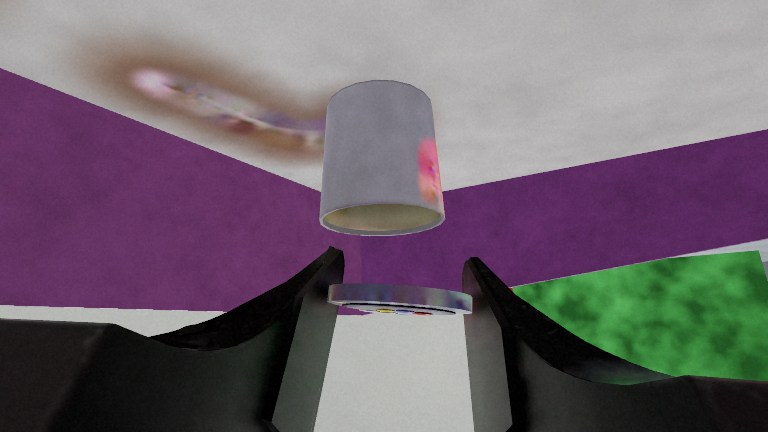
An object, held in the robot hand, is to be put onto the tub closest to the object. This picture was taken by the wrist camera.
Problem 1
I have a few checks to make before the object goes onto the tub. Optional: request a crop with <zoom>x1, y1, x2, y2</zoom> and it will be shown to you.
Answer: <zoom>310, 130, 560, 380</zoom>
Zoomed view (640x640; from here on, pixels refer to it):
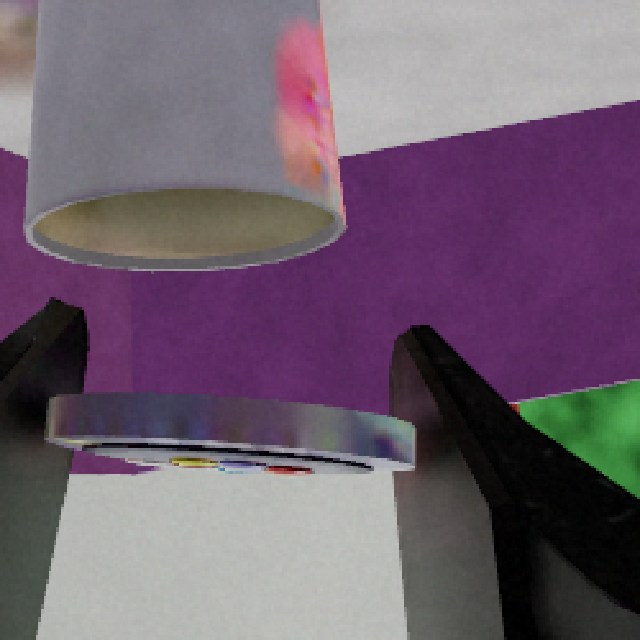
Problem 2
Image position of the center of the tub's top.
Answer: (185, 235)
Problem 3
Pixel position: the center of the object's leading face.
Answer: (228, 417)
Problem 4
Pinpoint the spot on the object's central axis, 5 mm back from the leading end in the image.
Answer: (226, 456)
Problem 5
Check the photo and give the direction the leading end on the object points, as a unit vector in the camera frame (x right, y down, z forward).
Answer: [0.07, -0.96, 0.28]
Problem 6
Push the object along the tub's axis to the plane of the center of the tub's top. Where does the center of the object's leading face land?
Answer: (222, 234)
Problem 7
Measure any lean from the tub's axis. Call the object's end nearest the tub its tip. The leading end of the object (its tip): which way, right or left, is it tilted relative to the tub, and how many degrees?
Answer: Right, 6°
